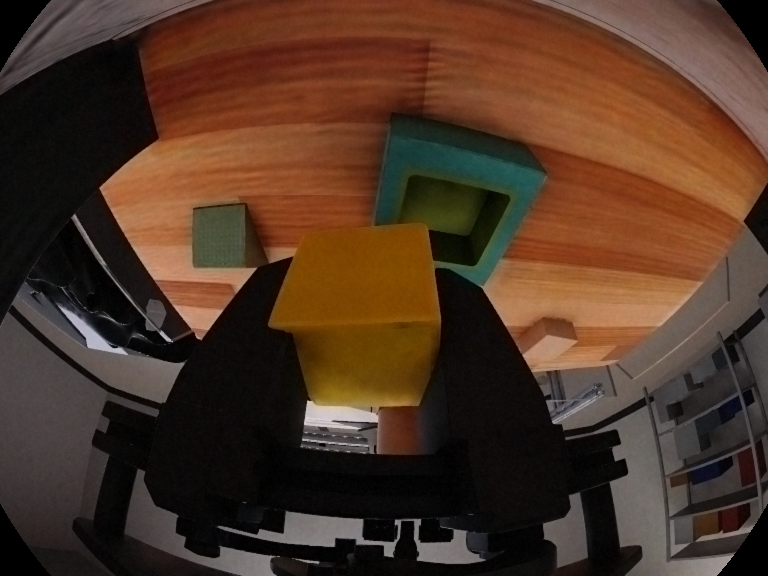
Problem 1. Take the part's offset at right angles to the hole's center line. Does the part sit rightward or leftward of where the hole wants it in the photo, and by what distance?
Leftward, 22.7 mm
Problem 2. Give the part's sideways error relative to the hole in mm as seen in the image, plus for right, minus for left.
-22.7 mm
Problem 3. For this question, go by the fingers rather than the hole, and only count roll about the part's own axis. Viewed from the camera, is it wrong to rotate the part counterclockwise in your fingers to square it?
Yes
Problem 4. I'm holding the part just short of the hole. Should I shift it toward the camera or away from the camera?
I should shift it away from the camera.
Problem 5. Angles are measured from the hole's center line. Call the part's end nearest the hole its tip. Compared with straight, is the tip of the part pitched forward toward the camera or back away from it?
The tip is pitched back away from the camera.
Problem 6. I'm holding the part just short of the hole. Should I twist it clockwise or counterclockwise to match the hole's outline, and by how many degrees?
Clockwise, 16 degrees.
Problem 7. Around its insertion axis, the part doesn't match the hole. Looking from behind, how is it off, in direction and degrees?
Counter-clockwise by 16°
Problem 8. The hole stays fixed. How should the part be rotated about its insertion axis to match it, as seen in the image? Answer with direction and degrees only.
clockwise 16 degrees
